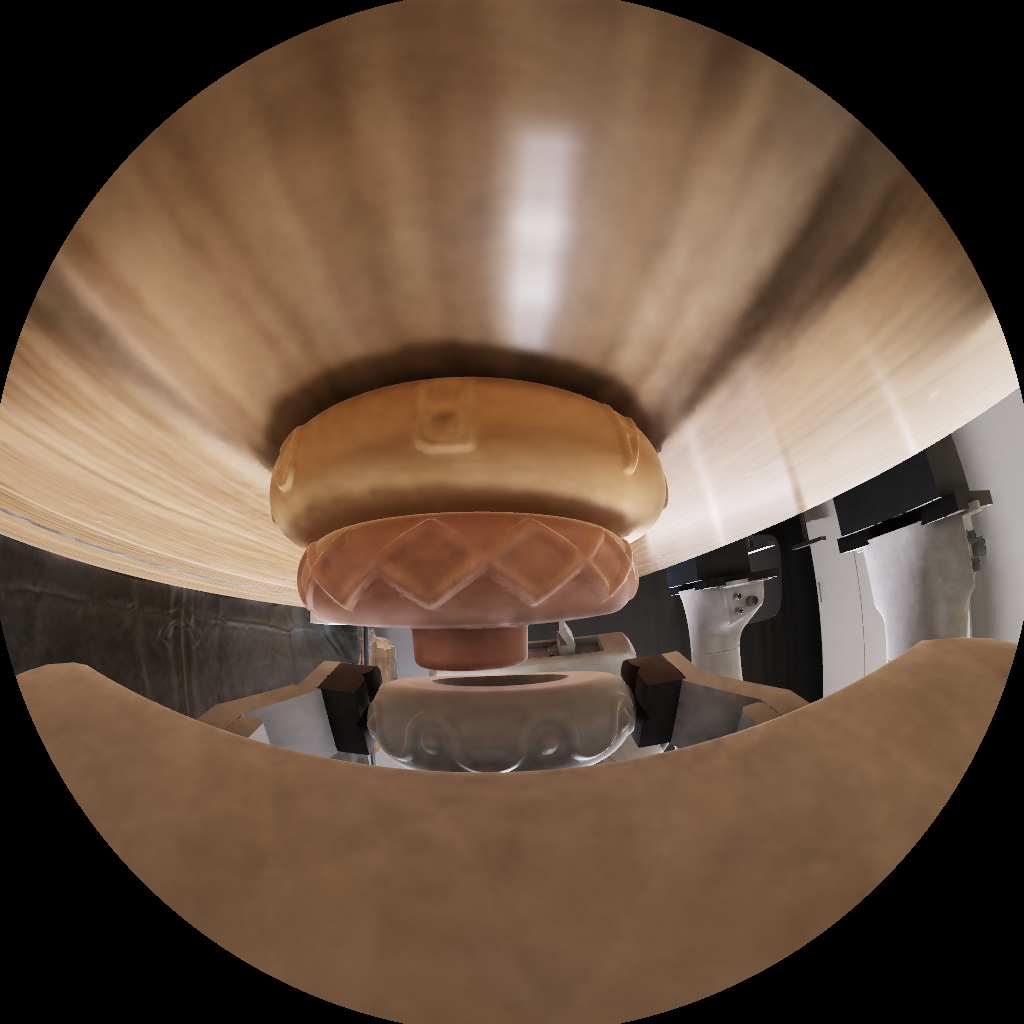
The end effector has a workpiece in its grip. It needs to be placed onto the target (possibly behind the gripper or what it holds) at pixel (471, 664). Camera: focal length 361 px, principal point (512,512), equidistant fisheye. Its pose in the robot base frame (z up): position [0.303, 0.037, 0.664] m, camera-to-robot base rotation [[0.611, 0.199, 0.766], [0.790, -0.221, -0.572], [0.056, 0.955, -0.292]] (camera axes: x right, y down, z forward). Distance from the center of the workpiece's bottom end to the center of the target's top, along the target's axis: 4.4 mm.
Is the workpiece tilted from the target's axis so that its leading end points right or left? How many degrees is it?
right, 1°
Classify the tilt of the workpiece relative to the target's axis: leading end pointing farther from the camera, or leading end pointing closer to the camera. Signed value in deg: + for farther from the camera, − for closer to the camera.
5
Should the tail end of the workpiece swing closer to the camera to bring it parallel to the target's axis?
no
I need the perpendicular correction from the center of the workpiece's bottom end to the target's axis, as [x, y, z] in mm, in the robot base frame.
[-6.2, -3.0, 0.0]
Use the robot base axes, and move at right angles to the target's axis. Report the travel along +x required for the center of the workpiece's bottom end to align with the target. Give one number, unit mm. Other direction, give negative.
-6
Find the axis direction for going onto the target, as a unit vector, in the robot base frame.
[0.00, 0.00, -1.00]
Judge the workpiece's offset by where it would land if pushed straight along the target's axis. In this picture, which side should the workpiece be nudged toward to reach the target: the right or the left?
It should be nudged toward the left.
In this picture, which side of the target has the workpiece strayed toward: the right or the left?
It has strayed toward the right.
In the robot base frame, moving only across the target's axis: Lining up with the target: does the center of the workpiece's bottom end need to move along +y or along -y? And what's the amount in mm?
-y, 3 mm
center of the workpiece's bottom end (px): (500,679)
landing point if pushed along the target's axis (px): (499,662)
